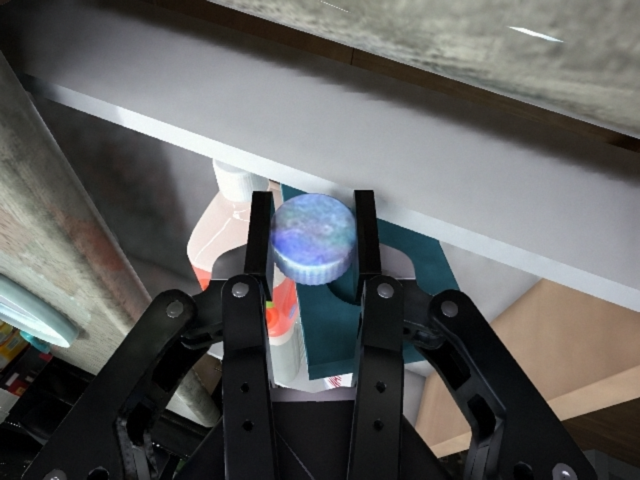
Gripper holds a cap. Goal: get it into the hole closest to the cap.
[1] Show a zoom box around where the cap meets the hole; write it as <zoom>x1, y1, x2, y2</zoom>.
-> <zoom>190, 100, 480, 390</zoom>
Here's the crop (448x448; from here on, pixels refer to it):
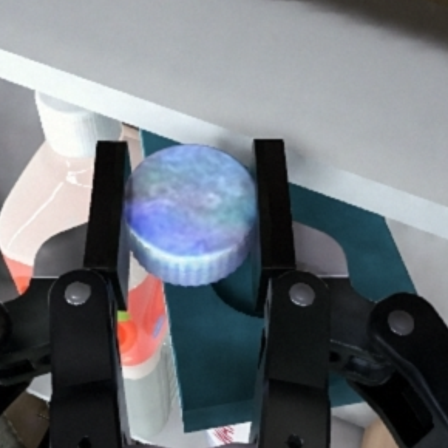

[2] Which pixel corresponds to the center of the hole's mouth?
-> (265, 264)

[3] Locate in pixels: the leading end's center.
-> (190, 227)

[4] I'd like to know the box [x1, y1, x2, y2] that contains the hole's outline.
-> [206, 217, 325, 318]

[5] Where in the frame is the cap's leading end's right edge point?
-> (255, 231)

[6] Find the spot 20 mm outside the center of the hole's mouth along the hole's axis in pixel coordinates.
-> (271, 224)

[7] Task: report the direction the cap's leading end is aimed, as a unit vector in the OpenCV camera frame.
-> [-0.01, 0.50, 0.87]

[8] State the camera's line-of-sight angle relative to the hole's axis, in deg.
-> 33 degrees

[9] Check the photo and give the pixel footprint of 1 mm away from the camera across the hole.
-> 2.9

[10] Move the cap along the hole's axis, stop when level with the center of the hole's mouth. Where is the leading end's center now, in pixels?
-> (192, 276)

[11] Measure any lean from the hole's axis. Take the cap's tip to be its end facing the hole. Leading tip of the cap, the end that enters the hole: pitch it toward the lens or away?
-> Toward the lens

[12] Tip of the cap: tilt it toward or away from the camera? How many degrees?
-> Toward, 7°

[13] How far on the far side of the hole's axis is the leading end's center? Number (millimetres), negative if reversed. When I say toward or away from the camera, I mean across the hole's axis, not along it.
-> -5.3

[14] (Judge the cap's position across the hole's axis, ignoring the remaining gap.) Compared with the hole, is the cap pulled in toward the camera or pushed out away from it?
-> Pulled in
